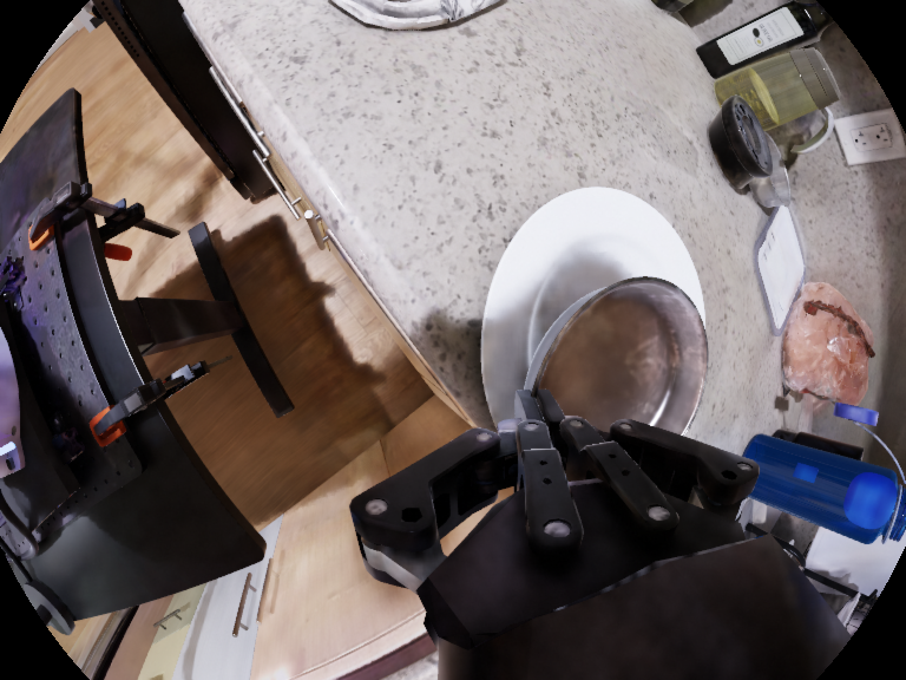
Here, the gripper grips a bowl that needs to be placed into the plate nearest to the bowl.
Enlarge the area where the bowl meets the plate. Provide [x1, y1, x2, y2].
[180, 100, 740, 660]
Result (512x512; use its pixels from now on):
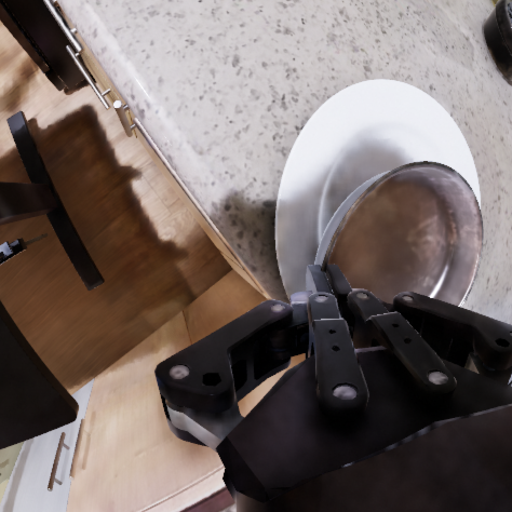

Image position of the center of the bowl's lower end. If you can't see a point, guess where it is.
[391, 259]

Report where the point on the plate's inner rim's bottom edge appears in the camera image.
[377, 352]

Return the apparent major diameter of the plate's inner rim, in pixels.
266 px

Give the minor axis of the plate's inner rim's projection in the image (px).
191 px

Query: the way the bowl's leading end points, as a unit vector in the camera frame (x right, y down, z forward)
[-0.21, -0.23, 0.95]

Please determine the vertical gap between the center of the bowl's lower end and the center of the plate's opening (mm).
20.2 mm

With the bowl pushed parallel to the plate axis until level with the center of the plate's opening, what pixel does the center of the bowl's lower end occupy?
[373, 254]

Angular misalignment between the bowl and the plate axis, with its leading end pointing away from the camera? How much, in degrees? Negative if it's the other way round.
3.0

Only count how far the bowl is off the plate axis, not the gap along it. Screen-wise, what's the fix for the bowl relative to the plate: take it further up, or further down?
Take it further up on the screen.

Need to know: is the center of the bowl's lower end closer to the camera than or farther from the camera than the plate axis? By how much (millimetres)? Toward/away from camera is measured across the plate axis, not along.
Closer, 30.0 mm

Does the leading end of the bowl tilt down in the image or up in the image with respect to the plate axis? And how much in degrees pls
Up, 9.5 degrees
